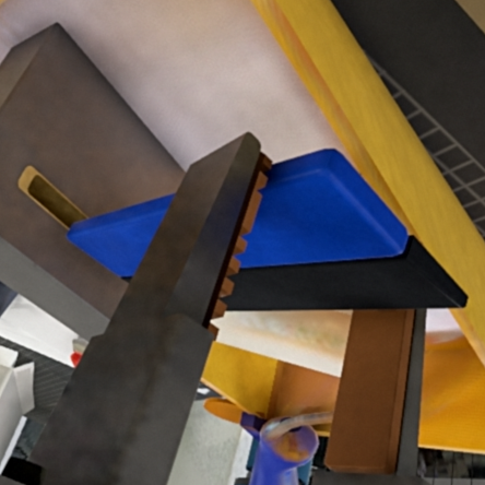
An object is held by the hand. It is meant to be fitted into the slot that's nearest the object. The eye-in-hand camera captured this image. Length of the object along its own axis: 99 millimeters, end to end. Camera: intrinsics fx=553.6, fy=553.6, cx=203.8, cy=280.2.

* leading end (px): (126, 273)
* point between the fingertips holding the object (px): (317, 242)
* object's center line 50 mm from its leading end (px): (231, 263)
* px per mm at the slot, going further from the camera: 2.4
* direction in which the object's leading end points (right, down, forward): [-0.62, 0.04, 0.78]
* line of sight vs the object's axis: 31°
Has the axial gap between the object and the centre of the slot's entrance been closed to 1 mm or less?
no
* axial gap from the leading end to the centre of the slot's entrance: 10.6 mm
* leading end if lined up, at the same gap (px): (111, 227)
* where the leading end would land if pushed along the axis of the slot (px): (103, 276)
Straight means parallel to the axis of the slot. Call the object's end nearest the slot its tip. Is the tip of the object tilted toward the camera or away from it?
away
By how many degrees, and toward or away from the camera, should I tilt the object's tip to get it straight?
14 degrees, toward the camera.
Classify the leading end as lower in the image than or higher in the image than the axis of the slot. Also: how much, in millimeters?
lower, 14.8 mm
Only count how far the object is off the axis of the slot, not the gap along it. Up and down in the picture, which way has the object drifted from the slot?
Down
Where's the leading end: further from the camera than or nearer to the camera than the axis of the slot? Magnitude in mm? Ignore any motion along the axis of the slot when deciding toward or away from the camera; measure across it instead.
further, 3.4 mm
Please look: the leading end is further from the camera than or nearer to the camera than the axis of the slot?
further
